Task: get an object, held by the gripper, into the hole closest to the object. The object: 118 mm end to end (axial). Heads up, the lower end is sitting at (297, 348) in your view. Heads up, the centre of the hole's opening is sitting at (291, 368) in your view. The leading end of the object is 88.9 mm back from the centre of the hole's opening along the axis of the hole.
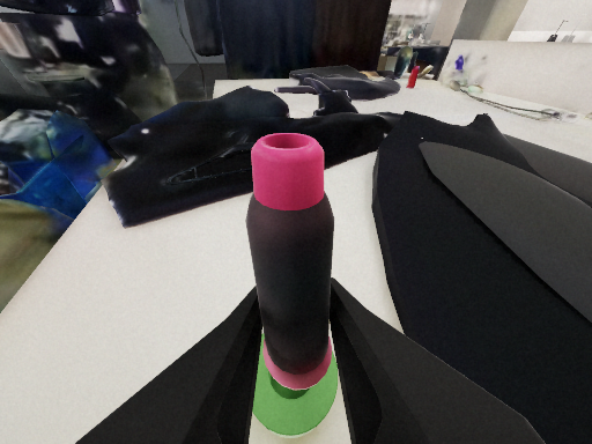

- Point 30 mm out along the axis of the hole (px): (291, 359)
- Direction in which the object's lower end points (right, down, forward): [0.01, 0.80, 0.61]
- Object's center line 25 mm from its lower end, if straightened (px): (298, 331)
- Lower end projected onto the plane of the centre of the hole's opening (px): (295, 382)
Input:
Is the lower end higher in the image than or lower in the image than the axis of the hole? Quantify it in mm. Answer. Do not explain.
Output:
9.7 mm lower
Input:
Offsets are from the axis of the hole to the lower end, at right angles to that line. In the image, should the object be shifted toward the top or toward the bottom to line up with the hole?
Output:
Toward the top
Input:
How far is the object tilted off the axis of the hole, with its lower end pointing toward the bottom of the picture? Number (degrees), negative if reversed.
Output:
+5
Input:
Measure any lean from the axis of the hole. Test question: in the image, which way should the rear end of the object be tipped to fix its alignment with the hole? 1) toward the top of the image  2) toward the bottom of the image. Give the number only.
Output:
2
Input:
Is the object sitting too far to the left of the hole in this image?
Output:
No
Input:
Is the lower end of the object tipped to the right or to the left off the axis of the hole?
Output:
Right
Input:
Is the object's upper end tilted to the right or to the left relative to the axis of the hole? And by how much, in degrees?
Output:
2° left
